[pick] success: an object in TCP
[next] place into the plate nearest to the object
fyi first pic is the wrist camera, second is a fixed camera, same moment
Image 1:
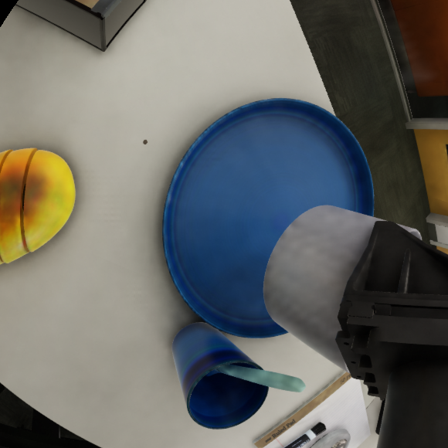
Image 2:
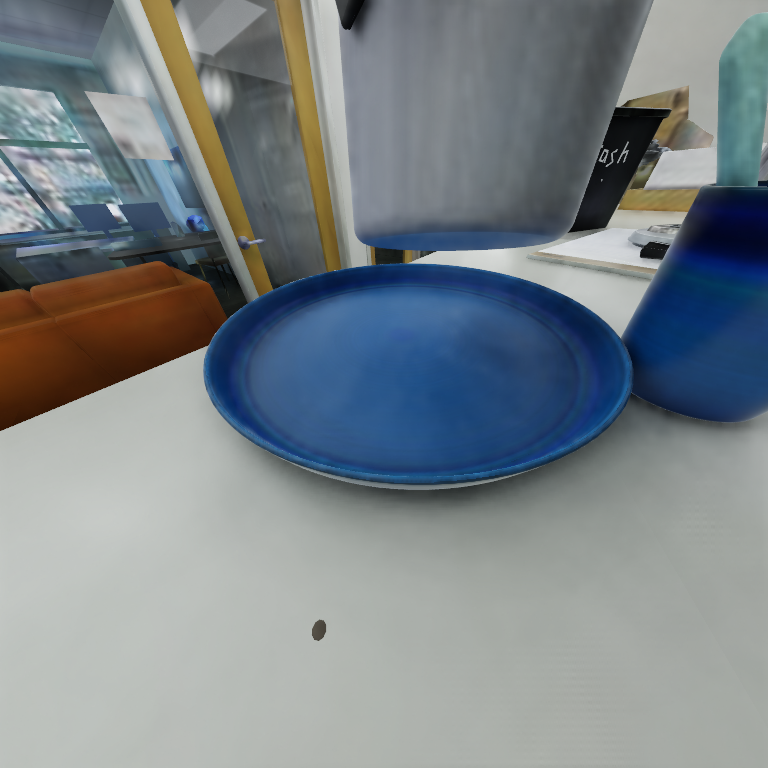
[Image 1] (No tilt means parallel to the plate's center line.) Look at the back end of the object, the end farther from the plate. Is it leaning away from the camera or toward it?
Away
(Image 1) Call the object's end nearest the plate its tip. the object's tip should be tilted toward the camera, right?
no
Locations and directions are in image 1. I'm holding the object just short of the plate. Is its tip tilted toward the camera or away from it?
Toward the camera.
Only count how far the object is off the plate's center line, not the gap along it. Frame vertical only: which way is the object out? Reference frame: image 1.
Toward the bottom
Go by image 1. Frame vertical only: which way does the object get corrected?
Toward the top
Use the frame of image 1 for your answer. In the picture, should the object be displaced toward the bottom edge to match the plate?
No
